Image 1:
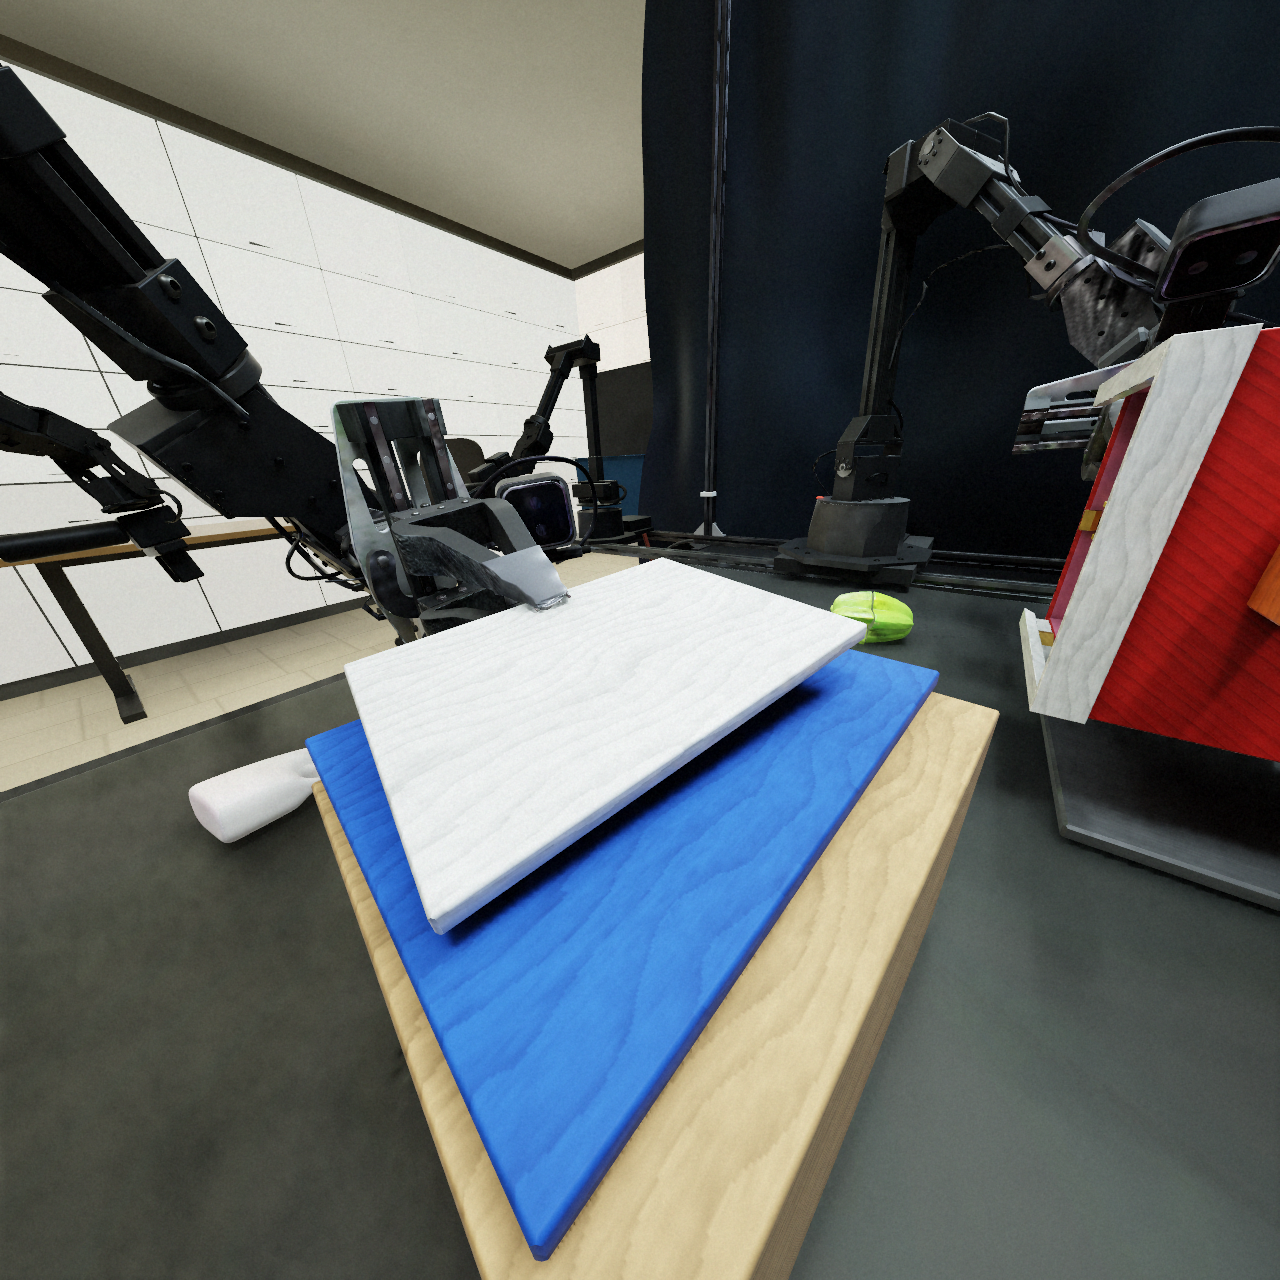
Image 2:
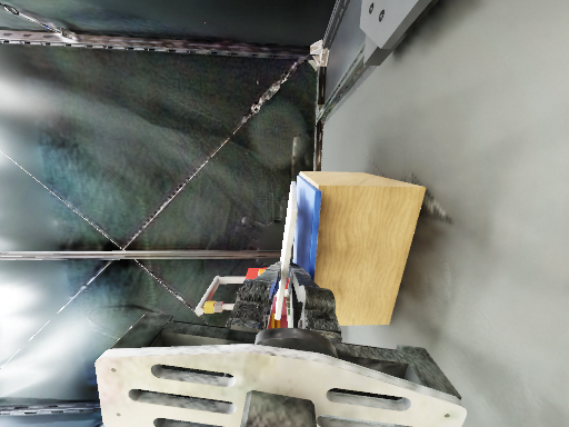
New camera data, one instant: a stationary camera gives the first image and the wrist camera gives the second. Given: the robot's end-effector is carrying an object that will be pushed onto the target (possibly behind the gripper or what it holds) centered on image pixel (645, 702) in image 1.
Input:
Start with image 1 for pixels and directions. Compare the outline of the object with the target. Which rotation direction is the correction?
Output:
Counterclockwise

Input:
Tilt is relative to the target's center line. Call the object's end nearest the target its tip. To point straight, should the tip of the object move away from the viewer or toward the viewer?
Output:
toward

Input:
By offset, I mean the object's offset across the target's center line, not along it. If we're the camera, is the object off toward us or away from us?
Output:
away from us

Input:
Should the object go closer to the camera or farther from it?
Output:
Closer

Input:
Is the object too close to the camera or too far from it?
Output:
Too far

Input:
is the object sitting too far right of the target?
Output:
no

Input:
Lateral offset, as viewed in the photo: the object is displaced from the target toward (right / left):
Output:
Left

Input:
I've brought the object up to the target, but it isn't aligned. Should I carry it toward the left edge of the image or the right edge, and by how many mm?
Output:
The right edge, 11.1 mm
